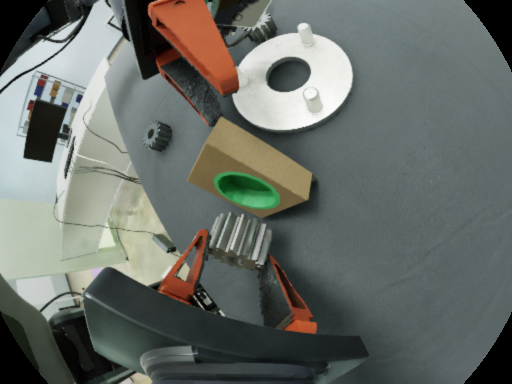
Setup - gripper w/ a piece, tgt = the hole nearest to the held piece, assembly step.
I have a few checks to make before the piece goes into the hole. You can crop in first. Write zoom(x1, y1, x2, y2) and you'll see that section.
zoom(200, 150, 330, 280)
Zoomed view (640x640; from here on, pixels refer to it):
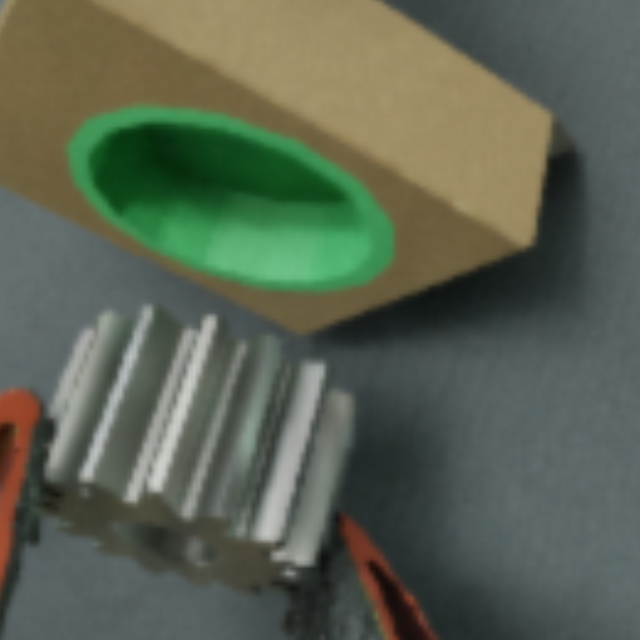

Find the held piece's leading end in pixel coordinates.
(217, 384)

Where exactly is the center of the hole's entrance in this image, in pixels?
(227, 211)

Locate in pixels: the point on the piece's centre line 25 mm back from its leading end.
(166, 542)

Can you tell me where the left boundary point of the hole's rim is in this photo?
(87, 164)

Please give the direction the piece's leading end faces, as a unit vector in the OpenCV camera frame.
[0.25, -0.78, 0.58]

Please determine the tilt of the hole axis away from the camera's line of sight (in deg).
64°

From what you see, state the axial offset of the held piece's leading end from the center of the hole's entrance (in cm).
2.32 cm

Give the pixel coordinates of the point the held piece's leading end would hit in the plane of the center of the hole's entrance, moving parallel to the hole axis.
(261, 248)

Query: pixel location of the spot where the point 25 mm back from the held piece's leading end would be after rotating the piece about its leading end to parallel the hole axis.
(165, 546)

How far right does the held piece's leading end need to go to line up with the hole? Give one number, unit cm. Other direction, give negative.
-0.68

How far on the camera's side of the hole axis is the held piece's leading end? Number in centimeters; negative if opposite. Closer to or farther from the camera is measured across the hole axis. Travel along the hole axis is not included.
-0.85

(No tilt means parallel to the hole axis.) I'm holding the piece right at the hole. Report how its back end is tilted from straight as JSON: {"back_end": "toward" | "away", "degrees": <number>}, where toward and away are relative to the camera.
{"back_end": "toward", "degrees": 8}

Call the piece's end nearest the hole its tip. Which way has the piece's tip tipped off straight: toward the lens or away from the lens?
Away from the lens, by 8°.
